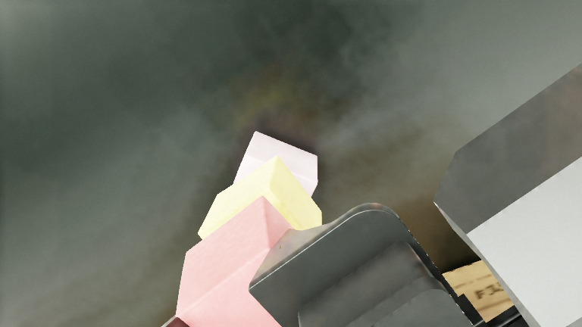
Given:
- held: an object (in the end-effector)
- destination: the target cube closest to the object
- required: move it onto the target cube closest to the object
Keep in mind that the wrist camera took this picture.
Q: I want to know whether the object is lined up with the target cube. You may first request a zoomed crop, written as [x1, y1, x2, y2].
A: [160, 117, 370, 327]
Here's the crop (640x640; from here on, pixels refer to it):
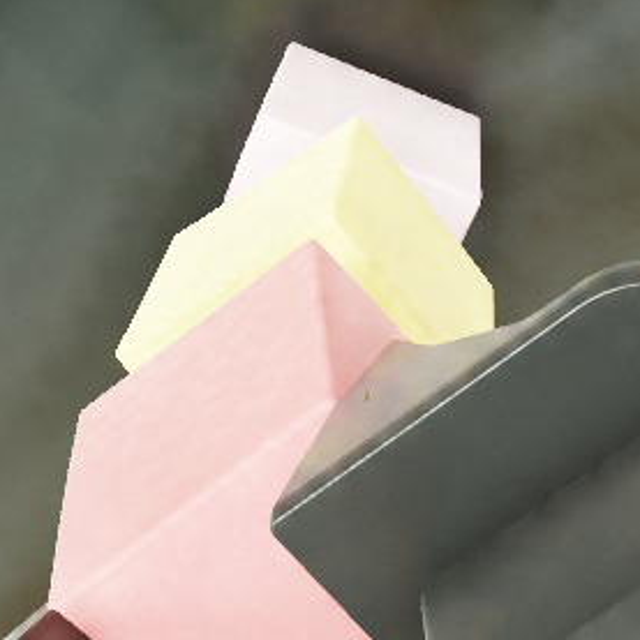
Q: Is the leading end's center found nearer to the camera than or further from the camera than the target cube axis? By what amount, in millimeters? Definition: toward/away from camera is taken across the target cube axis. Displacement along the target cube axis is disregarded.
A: 0.2 mm nearer
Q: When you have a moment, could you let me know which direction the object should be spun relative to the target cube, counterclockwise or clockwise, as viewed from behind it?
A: Clockwise
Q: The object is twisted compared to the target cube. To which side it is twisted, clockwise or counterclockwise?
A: Counterclockwise
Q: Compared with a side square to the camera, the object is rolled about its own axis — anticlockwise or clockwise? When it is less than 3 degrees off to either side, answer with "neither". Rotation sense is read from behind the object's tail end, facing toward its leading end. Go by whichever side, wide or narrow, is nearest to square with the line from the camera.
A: anticlockwise
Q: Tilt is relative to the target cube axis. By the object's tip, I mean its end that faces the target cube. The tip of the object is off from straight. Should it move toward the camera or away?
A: toward
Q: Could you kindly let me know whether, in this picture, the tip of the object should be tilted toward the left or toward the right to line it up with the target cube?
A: The tip should be tilted toward the right.
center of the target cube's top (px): (303,389)
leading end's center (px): (292,420)
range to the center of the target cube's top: 17.1 cm
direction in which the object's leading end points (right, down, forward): [-0.12, -0.36, 0.92]
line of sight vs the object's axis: 33 degrees
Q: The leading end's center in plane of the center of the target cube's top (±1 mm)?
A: no
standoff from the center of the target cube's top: 7.3 mm
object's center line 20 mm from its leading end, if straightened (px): (267,527)
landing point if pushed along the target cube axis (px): (300,387)
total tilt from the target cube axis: 11 degrees
